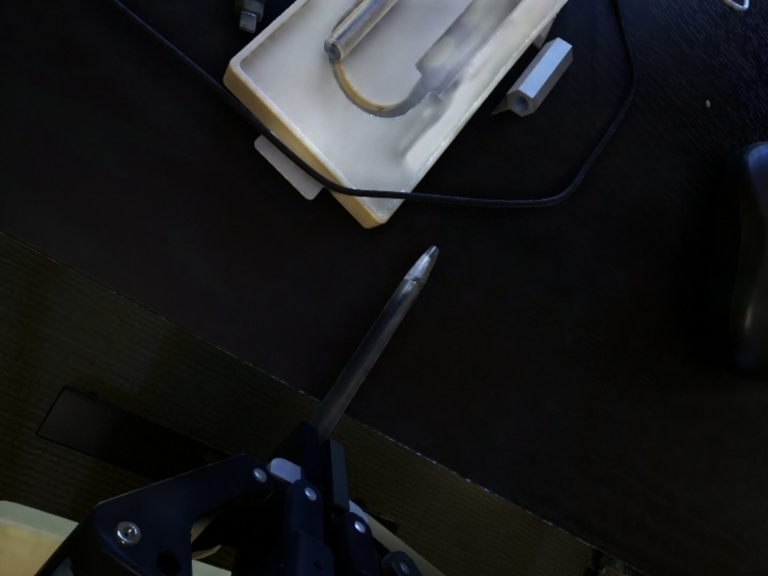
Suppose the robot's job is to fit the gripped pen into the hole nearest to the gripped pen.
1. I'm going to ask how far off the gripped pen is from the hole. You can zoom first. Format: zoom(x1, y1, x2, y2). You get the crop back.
zoom(340, 30, 640, 330)
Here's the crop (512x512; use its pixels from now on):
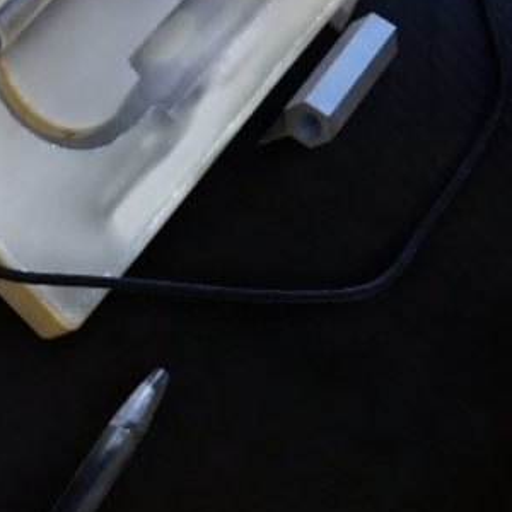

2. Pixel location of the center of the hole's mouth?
(307, 125)

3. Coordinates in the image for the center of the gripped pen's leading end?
(162, 373)

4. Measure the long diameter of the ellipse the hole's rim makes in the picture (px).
32

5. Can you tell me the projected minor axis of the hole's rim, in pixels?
24

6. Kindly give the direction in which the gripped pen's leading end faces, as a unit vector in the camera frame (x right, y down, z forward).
[0.52, -0.78, 0.35]

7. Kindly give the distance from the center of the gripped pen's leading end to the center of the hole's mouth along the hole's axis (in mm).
95.4

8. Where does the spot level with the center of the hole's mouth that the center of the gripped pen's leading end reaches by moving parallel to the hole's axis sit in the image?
(331, 144)

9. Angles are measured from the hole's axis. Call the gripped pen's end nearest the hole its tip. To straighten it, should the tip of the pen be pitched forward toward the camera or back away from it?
The tip should be pitched forward toward the camera.

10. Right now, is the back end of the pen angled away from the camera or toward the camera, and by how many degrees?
Toward the camera, 2 degrees

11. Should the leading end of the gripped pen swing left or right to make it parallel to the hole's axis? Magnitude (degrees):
3 deg right

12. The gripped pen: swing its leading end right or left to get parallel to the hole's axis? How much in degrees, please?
3 deg right

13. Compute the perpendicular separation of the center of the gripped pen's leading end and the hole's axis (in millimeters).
9.4
